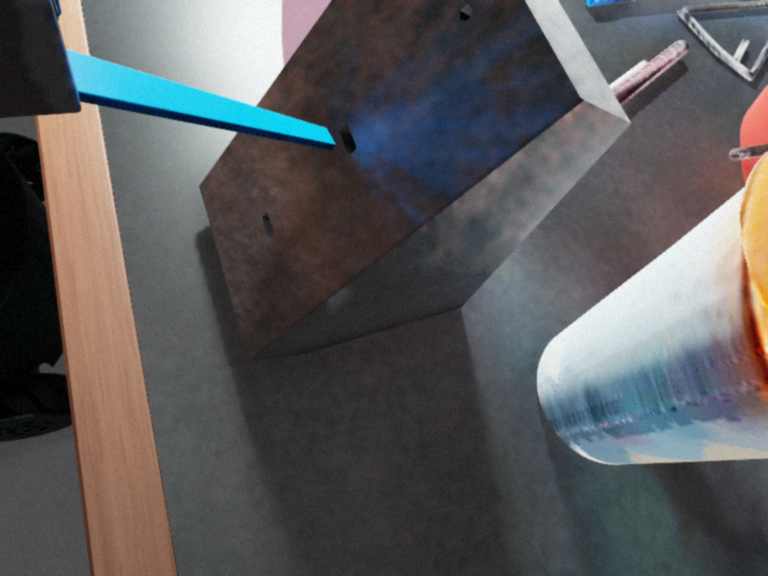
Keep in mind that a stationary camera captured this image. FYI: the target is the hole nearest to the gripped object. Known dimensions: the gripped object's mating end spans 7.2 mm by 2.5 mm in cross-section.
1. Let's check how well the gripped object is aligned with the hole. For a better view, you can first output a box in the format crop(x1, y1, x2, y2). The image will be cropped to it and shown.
crop(230, 40, 410, 220)
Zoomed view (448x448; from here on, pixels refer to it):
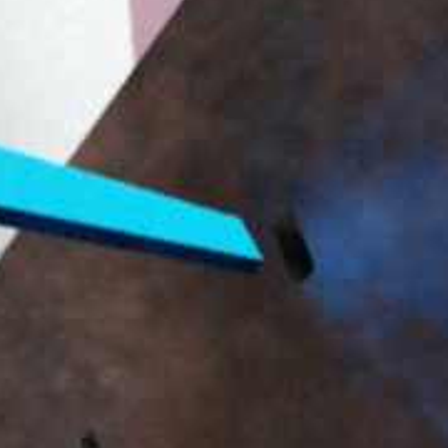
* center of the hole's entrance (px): [293, 248]
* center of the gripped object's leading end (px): [250, 248]
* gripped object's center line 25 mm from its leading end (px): [52, 198]
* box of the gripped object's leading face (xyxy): [236, 221, 264, 275]
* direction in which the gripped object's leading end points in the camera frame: [0.68, -0.01, 0.74]
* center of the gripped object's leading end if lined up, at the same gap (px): [269, 243]
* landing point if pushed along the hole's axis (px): [273, 253]

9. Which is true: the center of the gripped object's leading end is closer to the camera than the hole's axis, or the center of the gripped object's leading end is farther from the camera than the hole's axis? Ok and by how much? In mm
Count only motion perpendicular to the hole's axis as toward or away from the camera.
farther, 3.1 mm

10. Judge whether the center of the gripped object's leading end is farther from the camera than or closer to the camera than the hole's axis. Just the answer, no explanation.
farther

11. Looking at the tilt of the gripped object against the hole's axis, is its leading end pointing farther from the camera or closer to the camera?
farther

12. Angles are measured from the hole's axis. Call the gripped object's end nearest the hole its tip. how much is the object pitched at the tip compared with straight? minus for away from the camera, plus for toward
-2°

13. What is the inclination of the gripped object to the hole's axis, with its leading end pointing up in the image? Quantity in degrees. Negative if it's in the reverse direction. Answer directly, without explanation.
-1

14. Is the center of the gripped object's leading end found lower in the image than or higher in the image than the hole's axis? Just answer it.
lower
